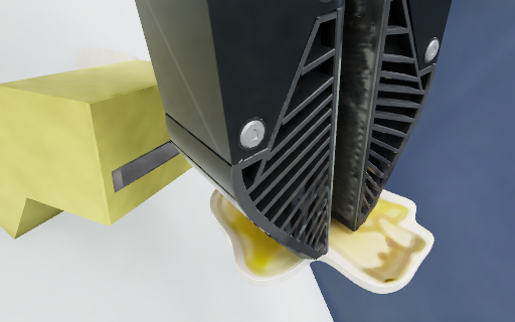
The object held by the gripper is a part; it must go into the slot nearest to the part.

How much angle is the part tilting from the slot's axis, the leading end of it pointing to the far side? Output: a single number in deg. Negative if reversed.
1
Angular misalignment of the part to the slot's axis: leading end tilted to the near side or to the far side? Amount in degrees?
Far side, 1 degree
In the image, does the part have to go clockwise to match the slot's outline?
Yes.
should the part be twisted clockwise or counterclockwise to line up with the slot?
clockwise
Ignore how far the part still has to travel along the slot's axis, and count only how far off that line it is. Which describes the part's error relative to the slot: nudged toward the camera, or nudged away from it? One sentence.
It's nudged away from the camera.
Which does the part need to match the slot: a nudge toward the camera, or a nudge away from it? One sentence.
It needs a nudge toward the camera.
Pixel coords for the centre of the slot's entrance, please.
(158, 156)
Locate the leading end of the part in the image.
(214, 193)
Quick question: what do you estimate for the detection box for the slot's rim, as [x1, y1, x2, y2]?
[120, 132, 187, 186]
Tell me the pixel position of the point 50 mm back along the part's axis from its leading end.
(365, 227)
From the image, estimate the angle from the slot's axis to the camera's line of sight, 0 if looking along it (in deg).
54 degrees
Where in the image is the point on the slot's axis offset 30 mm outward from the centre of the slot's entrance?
(237, 175)
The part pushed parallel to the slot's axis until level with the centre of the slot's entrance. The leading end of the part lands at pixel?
(166, 180)
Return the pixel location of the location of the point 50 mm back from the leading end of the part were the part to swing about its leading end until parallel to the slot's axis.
(364, 233)
